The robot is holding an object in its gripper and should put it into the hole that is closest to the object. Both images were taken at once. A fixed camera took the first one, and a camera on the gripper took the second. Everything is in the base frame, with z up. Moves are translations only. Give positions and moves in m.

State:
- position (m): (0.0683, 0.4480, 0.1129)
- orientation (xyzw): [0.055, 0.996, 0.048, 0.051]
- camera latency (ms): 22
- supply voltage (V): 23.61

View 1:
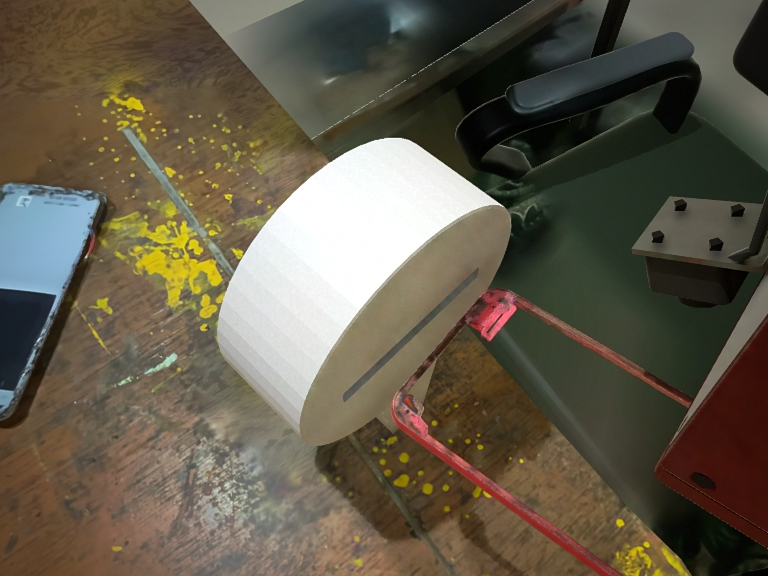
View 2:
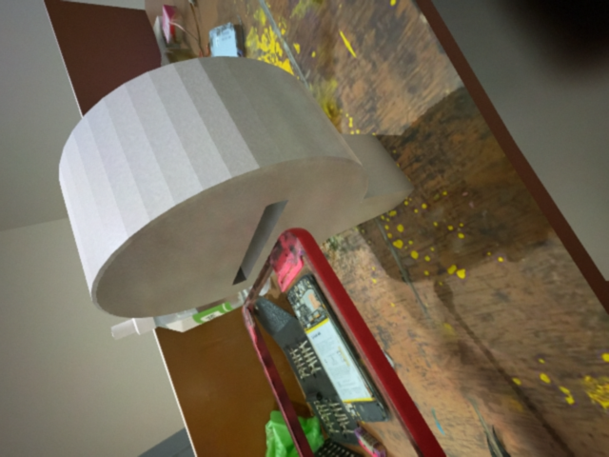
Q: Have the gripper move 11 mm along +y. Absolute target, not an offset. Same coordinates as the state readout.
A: (0.0683, 0.4590, 0.1129)
